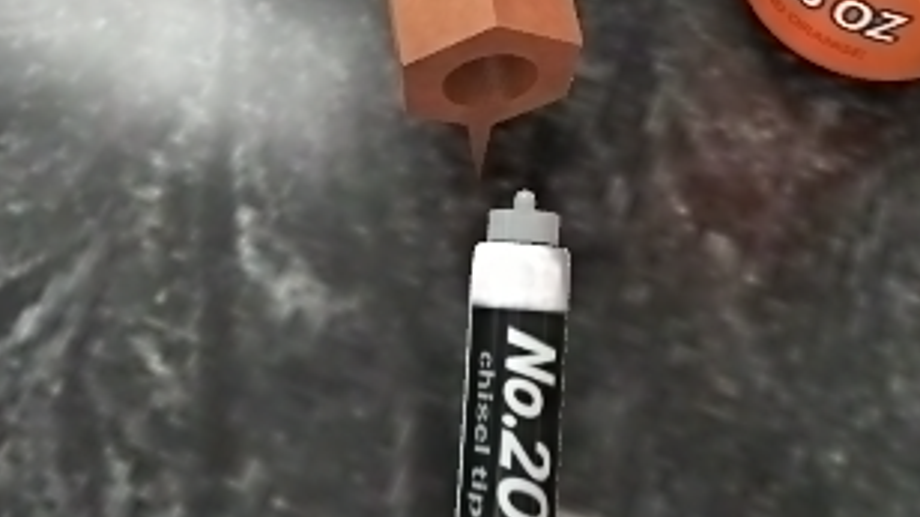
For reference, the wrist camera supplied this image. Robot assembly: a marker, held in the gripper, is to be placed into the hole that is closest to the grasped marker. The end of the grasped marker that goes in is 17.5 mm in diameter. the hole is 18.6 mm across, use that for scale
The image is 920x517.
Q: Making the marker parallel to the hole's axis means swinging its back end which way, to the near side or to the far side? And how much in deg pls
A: near side, 15°
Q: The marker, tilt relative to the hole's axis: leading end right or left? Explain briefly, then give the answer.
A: Leading end at (525, 189)
50 mm back along its center line: (508, 474)
If it were straight, that would be at (580, 474)
The difference has a component of 72.8 px left
At about 6.0 px/mm, that's 72.8 / 6.0 = 12.1 mm
Its back end leans asin(12.1 / 50) = 14° that way, so its leading end points right
Answer: right
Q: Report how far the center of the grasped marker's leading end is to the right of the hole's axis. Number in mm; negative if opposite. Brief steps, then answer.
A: Leading end at (525, 189), hole at (490, 81)
Gap along the axis ≈ 23.0 mm
Pushed straight in, it lands at (504, 79)
Its miss has a component of 14.3 px right
Scale that way ≈ 5.31 px/mm
Offset = 14.3 / 5.31 = 2.7 mm
Answer: +2.7
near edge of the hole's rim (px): (485, 56)
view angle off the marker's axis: 82°
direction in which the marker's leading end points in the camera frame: [0.07, -0.99, 0.10]
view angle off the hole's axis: 60°
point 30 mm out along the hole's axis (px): (517, 228)
